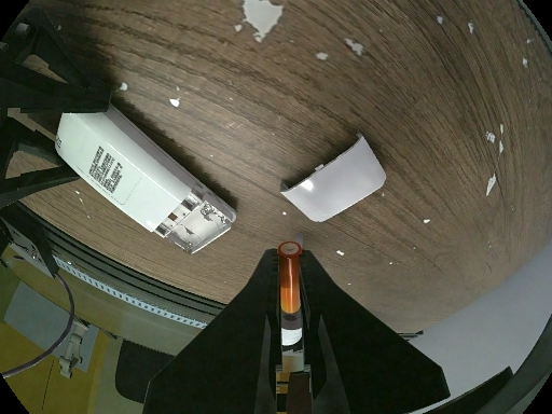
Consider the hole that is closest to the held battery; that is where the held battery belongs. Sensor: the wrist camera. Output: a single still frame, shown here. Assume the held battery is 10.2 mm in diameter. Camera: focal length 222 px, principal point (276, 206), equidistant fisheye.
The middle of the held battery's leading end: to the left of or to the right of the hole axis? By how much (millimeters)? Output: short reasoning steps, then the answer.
Leading end at (290, 306), hole at (290, 311)
Gap along the axis ≈ 3.5 mm
Pushed straight in, it lands at (290, 308)
Its miss has a component of 1.5 px to the left
Scale that way ≈ 1.78 px/mm
Offset = 1.5 / 1.78 = 0.8 mm
So: left, 0.8 mm
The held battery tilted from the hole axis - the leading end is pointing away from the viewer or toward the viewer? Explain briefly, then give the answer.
If it were straight, the held battery would be seen about 23° from end-on
It's seen about 33° from end-on
Its back end leans 33 - 23 = 10° away from the viewer, so its leading end points toward the viewer
So: toward
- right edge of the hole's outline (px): (300, 313)
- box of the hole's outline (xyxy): [281, 302, 300, 320]
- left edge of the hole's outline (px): (281, 309)
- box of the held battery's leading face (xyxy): [281, 298, 299, 313]
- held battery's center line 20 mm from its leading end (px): (290, 283)
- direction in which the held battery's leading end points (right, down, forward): [0.05, 0.86, 0.51]
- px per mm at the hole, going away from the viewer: 1.6
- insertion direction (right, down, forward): [-0.02, 0.75, 0.67]
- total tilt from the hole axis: 12°
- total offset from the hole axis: 1.9 mm
